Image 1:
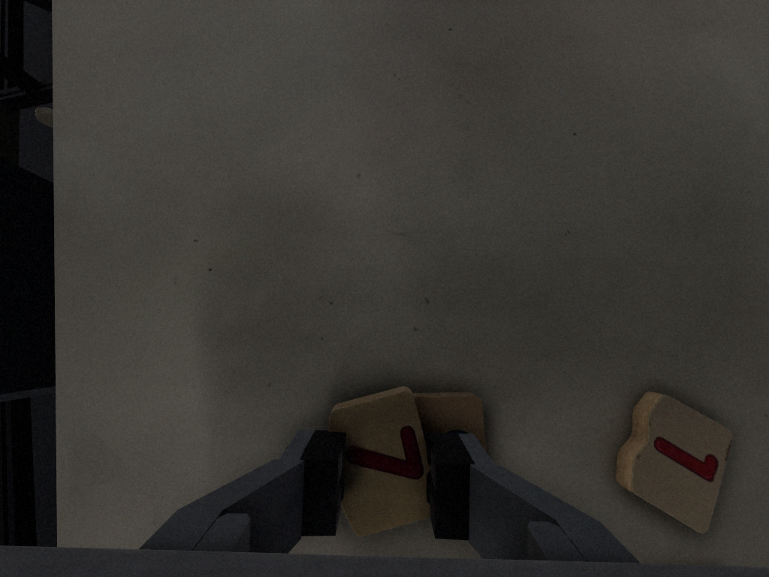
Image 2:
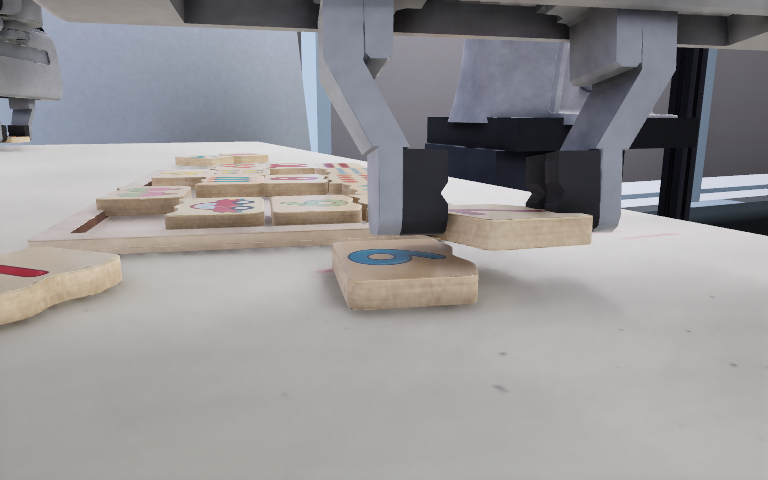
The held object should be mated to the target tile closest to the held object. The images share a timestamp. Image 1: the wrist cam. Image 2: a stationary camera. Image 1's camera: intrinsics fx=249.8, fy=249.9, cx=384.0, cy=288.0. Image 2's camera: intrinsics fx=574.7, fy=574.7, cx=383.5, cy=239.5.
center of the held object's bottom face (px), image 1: (381, 452)
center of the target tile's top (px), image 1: (444, 452)
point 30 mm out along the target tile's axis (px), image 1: (481, 516)
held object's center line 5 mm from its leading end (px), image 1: (381, 461)
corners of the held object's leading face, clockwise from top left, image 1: (325, 406), (410, 384), (439, 499), (351, 524)
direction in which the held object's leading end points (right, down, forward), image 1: [0.00, 0.12, 0.99]
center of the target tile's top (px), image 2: (401, 256)
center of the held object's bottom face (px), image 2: (495, 236)
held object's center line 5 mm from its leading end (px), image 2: (496, 214)
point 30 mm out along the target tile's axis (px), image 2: (402, 118)
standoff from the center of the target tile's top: 4 mm
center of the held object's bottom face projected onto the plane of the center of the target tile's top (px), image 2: (494, 254)
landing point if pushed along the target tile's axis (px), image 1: (381, 446)

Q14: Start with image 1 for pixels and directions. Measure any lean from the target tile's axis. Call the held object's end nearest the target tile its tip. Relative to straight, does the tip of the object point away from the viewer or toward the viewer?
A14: toward

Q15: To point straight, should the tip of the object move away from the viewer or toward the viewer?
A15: away

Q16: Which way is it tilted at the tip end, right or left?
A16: right

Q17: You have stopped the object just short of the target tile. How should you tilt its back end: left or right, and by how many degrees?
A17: Right, 2°

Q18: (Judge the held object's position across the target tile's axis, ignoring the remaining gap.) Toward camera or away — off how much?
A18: 8 mm toward the camera.

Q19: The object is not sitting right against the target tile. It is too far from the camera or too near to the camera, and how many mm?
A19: Too near to the camera, by 8 mm.

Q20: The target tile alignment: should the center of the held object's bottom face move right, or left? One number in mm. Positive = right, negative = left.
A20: 19

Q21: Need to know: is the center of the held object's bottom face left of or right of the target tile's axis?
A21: left

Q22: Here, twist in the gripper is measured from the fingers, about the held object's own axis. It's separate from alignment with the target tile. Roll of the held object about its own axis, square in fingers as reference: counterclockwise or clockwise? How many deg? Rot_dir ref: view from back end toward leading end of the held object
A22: counterclockwise, 16 degrees

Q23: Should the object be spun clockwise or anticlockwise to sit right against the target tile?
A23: clockwise
